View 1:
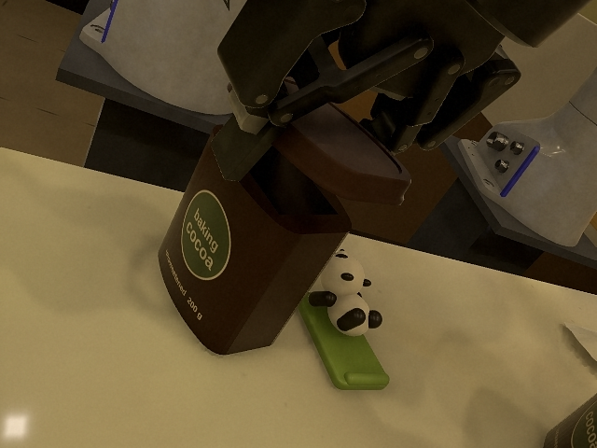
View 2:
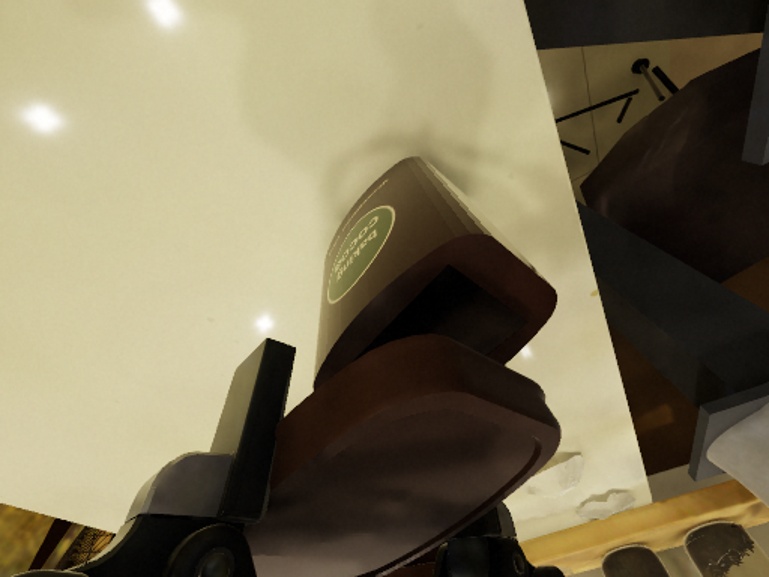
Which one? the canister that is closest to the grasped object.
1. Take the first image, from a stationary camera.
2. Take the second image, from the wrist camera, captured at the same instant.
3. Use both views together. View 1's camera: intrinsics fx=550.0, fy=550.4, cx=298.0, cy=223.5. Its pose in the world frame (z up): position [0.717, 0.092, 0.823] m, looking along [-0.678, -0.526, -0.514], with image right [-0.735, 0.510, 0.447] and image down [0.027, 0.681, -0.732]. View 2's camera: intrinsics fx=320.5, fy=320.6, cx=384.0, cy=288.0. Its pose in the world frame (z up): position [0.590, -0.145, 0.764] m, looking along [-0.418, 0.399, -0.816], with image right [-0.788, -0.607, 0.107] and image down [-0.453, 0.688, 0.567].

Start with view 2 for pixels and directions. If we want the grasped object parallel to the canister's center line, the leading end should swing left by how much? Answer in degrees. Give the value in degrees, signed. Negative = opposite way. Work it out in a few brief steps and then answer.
Leading end at (371, 471)
10 mm back along its center line: (378, 510)
If it were straight, that would be at (374, 510)
The difference has a component of 4.0 px right
At about 3.85 px/mm, that's 4.0 / 3.85 = 1.0 mm
Its rear end leans asin(1.0 / 10) = 6° that way, so its leading end points left
Answer: -6

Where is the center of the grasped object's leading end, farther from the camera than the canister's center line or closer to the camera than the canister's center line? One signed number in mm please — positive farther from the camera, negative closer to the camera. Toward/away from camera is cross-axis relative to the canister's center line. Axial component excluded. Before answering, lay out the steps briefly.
View 2: leading end at (371, 471), canister at (428, 351)
View 1: leading end at (311, 141), canister at (281, 176)
Let g be the gap along the axis, d the offset away from view 2's camera, and s the offset to the right in view 2
s ≈ -25.0 mm
In view 2 it looks 27.6 mm out along the axis: 0.74 g + 0.66 d + 0.09 s = 27.6
In view 1 it looks 4.9 mm across the axis (right is positive): 1.0 d - 0.06 s = 4.9
Solving: g = 37.3 mm, d = 3.4 mm
Answer: 3.4

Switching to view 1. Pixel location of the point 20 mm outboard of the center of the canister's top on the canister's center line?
(297, 147)

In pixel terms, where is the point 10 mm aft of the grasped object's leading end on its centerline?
(322, 124)

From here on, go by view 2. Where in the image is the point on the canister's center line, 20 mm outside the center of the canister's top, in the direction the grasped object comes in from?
(442, 397)

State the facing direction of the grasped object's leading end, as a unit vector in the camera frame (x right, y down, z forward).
[-0.21, -0.56, 0.80]

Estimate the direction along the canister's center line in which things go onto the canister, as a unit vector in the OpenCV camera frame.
[-0.11, -0.57, 0.82]

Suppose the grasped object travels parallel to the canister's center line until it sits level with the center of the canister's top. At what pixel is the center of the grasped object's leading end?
(364, 370)

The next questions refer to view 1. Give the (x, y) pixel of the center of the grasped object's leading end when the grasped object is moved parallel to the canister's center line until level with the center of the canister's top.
(278, 200)
